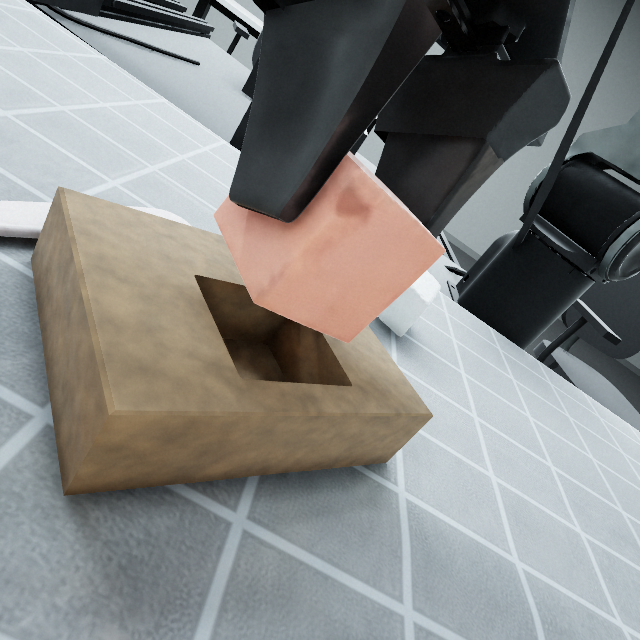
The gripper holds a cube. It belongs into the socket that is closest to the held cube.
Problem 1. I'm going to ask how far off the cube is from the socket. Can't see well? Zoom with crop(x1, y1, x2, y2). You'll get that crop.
crop(140, 110, 460, 430)
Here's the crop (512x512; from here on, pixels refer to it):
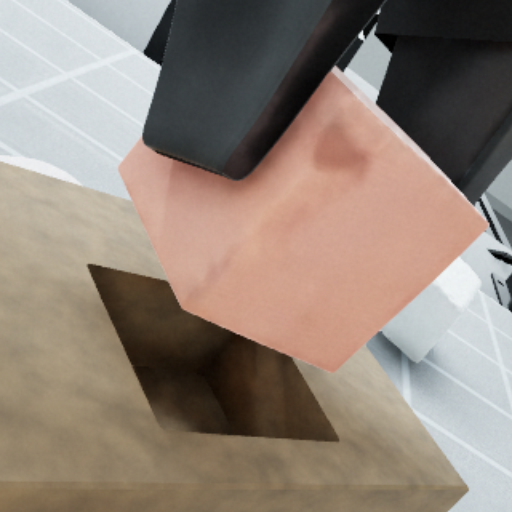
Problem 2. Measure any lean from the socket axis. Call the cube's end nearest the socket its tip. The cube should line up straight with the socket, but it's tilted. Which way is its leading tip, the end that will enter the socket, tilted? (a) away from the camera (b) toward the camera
b
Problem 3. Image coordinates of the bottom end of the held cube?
[227, 274]
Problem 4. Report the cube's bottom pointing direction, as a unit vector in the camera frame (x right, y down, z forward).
[-0.67, 0.67, 0.31]
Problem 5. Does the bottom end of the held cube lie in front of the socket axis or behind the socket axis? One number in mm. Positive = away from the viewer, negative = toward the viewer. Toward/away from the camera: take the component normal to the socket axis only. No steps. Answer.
0.9
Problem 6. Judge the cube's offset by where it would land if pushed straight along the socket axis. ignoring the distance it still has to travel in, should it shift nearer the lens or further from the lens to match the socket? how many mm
nearer the lens, 0.9 mm
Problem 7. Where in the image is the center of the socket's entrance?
[217, 353]
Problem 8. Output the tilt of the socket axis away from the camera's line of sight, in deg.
61°
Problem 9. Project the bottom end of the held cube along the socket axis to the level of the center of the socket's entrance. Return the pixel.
[189, 331]
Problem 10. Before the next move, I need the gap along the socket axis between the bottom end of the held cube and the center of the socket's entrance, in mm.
12.7 mm
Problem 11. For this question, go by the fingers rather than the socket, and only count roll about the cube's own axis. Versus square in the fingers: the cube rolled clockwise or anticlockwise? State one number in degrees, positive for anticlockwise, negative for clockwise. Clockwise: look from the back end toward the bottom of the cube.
-1
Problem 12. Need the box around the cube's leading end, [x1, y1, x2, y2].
[112, 166, 338, 379]
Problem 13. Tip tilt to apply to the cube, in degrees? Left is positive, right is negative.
-8°
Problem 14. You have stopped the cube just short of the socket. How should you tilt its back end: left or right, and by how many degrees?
Left, 8°
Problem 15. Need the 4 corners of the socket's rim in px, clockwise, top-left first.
[84, 261], [255, 300], [345, 442], [160, 430]
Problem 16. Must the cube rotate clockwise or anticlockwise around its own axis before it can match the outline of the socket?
Anticlockwise
